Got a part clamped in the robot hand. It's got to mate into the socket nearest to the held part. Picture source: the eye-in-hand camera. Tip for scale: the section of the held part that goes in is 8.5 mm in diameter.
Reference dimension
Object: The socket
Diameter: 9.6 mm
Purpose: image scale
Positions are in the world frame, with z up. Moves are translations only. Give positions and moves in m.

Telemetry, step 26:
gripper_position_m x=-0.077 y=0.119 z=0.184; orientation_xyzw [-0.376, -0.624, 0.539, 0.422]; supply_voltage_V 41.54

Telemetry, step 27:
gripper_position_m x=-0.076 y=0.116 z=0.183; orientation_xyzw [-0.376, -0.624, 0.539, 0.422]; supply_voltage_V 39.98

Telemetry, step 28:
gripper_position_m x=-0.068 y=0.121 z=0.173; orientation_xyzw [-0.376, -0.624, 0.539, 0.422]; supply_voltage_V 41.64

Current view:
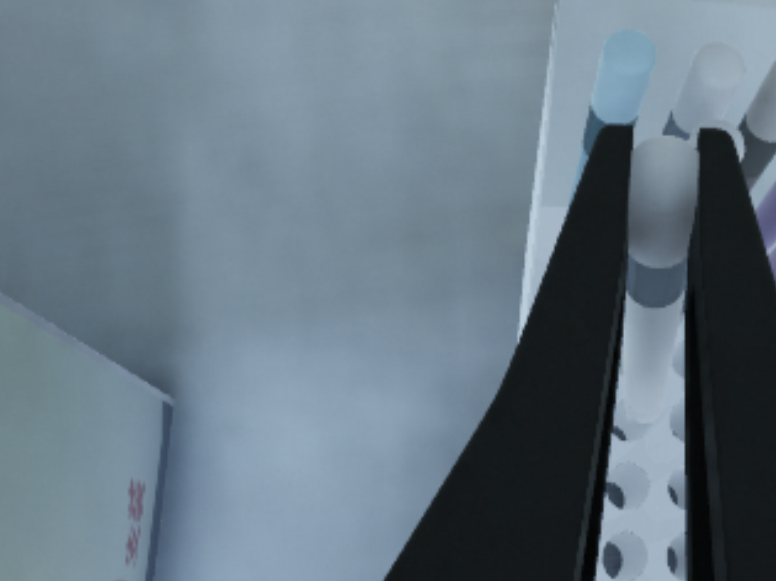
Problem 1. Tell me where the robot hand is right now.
x=-0.068 y=0.121 z=0.173
